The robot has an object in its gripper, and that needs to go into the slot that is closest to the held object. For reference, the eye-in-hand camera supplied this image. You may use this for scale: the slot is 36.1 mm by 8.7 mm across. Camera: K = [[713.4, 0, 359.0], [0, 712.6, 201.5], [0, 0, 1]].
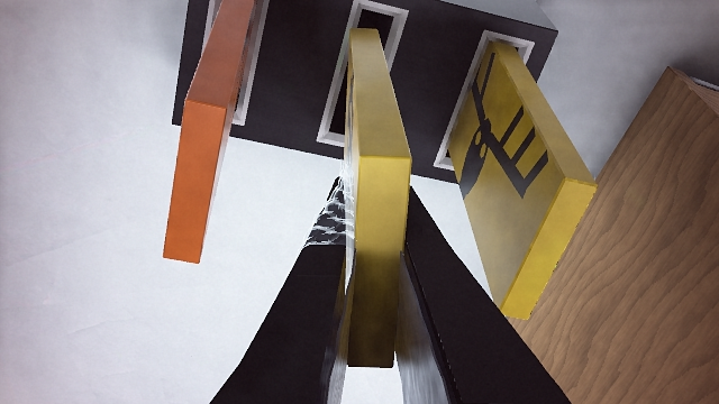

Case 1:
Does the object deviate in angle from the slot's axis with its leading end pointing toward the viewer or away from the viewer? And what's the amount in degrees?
away, 9.7°
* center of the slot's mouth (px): (360, 79)
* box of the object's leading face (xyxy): [343, 27, 378, 157]
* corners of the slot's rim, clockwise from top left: (359, 5), (399, 15), (361, 144), (324, 137)
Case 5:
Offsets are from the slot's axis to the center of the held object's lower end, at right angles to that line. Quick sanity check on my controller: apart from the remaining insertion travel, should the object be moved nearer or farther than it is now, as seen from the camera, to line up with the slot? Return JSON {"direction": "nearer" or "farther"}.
{"direction": "nearer"}
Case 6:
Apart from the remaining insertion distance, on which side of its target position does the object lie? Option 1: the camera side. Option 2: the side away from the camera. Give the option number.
2
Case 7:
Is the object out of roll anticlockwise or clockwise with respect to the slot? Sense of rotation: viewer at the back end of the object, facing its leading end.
anticlockwise
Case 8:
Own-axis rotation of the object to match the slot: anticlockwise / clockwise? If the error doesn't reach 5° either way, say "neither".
clockwise
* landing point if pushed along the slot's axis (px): (359, 86)
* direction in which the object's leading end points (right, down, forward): [-0.03, -0.41, 0.91]
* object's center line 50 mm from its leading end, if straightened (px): (371, 201)
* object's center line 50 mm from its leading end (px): (367, 163)
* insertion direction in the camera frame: [-0.04, -0.55, 0.83]
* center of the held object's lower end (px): (360, 94)
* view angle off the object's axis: 15.4°
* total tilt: 9.7°
